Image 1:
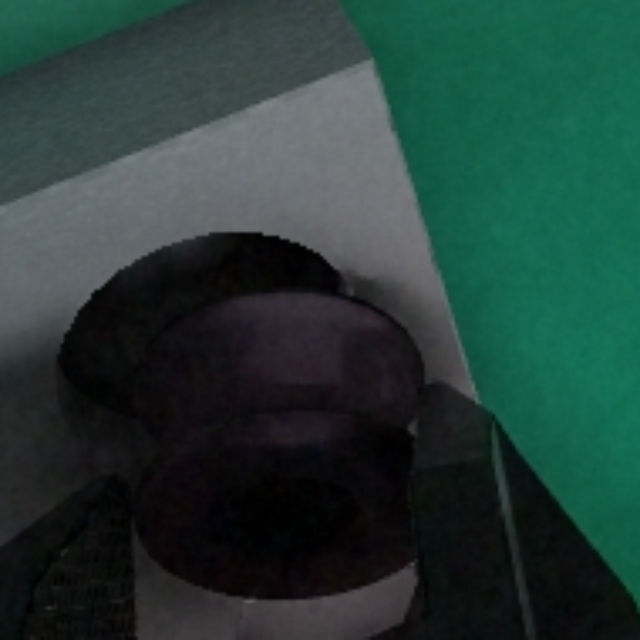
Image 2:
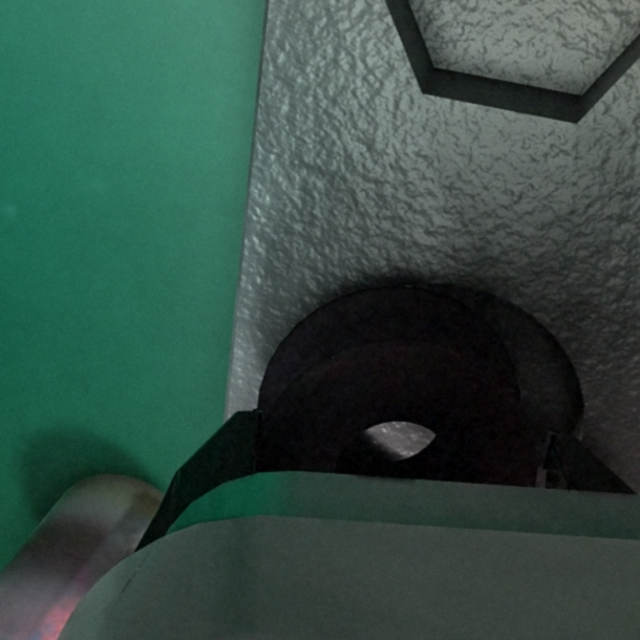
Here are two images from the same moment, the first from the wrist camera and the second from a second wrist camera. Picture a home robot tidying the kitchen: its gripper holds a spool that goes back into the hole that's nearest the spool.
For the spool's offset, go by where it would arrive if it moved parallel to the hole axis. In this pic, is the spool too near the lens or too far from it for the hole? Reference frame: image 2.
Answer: Too near
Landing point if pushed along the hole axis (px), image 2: (395, 390)
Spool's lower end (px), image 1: (279, 383)
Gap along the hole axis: 5.2 mm
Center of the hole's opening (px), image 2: (442, 412)
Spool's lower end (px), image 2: (388, 411)
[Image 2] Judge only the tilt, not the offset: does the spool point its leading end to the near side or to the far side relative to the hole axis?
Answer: Far side
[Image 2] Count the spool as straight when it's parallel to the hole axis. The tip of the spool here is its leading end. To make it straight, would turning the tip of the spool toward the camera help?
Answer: Yes
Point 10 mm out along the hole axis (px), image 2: (430, 455)
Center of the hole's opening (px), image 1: (213, 362)
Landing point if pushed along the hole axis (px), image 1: (268, 352)
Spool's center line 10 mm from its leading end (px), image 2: (395, 450)
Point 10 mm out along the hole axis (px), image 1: (231, 426)
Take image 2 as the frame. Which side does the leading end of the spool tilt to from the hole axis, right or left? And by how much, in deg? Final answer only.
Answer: 12.9 deg left
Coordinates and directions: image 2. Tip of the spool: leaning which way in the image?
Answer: Left
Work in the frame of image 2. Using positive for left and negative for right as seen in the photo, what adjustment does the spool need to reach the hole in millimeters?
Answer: -6.5 mm
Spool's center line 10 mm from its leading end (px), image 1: (284, 463)
